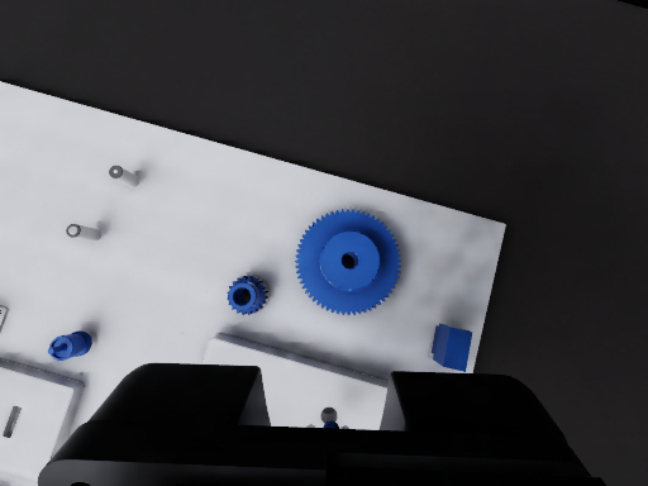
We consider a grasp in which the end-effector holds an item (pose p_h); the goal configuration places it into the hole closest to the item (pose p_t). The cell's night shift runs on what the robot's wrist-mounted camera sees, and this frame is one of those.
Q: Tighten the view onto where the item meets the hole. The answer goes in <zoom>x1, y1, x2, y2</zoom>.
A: <zoom>280, 356, 410, 486</zoom>
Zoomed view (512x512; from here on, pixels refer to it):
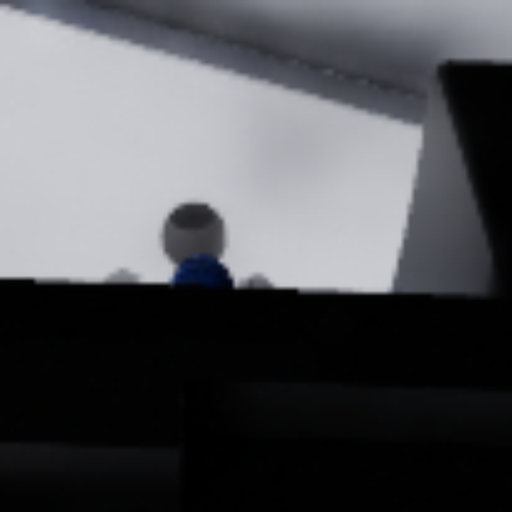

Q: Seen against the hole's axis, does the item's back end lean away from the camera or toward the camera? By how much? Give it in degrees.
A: Unclear from this view: somewhere between 50 deg toward and 1 deg toward. I'd look again from closer, or from another side.

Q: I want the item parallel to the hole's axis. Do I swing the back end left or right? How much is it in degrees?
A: Can't tell exactly from this view: somewhere between 14 deg left and 35 deg right. A closer look or another angle would help.
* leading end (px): [202, 288]
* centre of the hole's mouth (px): [194, 236]
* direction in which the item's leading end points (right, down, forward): [0.08, 0.24, 0.97]
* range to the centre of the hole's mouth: 20.5 cm
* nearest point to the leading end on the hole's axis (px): [199, 287]
